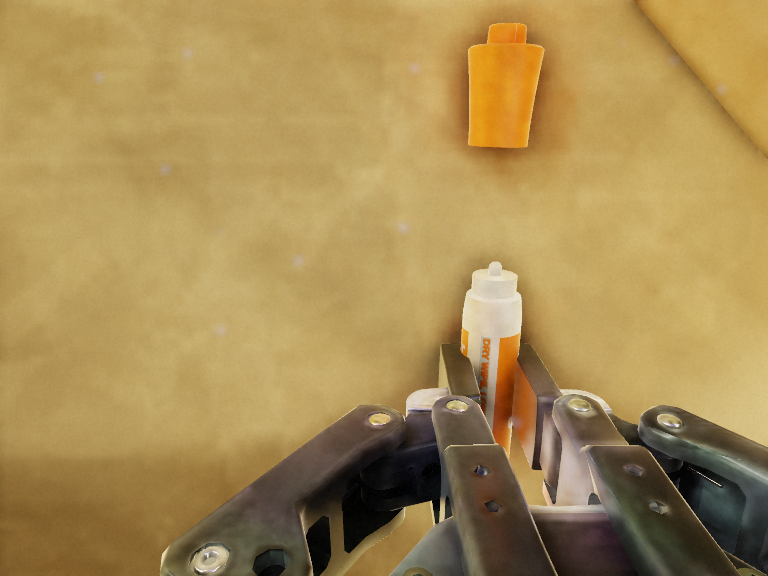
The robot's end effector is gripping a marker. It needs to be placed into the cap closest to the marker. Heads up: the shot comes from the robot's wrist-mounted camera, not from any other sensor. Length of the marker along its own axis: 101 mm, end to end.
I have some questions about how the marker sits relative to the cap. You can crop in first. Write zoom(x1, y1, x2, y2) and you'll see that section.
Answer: zoom(300, 130, 670, 500)
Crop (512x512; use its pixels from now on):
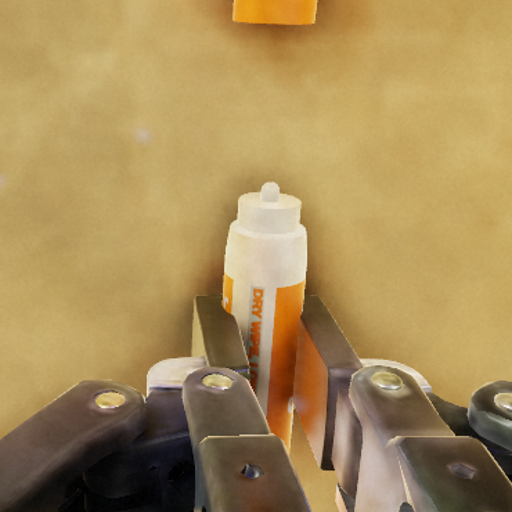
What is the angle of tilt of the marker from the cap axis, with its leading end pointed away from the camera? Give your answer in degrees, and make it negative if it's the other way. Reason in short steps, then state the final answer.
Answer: Leading end at (271, 181)
30 mm back along its center line: (261, 314)
If it were straight, that would be at (258, 313)
The difference has a component of 0.6 px toward the camera
At about 1.98 px/mm, that's 0.6 / 1.98 = 0.3 mm
Its back end leans asin(0.3 / 30) = 1° that way, so its leading end points away from the camera
Final answer: 1
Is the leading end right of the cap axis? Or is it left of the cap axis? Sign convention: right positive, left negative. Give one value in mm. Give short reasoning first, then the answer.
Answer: Leading end at (271, 181), cap at (273, 21)
Gap along the axis ≈ 32.0 mm
Pushed straight in, it lands at (286, 21)
Its miss has a component of 12.8 px right
Scale that way ≈ 5.32 px/mm
Offset = 12.8 / 5.32 = 2.4 mm
Final answer: 2.4
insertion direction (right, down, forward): [0.02, -0.95, -0.32]
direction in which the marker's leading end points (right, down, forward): [0.01, -0.95, -0.31]
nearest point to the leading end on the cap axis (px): (259, 181)
